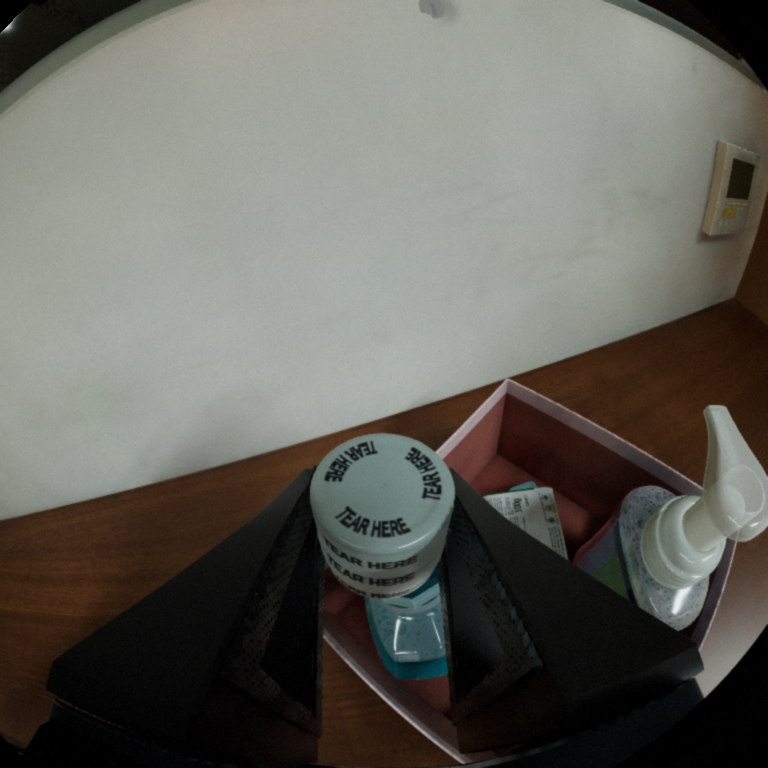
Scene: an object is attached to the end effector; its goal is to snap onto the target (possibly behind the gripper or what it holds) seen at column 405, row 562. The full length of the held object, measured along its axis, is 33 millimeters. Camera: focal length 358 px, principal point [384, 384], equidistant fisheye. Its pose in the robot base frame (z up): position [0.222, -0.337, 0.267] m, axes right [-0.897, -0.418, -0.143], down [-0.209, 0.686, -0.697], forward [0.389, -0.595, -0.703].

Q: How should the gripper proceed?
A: Swing the object's top 10° left and 2° towards the camera, pivoting on its bottom. Shift the object 5 mm right and 4 mm towards the camera. Then guide it straight on.
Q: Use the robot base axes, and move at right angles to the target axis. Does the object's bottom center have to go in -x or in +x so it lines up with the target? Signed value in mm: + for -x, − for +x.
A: 6
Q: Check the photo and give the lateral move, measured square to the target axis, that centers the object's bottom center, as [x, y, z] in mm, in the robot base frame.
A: [-5.9, -0.6, 0.0]
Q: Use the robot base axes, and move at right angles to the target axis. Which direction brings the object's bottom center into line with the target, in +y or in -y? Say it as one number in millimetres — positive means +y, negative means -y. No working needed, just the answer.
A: -1
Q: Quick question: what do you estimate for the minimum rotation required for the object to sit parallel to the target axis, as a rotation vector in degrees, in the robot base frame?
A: [-8, 5, 0]
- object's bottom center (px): [382, 547]
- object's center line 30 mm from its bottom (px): [382, 491]
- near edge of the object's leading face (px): [403, 596]
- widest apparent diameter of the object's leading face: 112 px
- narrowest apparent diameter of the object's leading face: 99 px
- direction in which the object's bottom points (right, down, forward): [0.00, 0.77, 0.64]
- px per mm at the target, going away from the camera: 3.1
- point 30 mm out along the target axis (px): [394, 527]
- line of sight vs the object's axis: 24°
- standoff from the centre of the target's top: 10 mm
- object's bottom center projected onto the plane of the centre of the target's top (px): [387, 557]
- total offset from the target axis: 6 mm
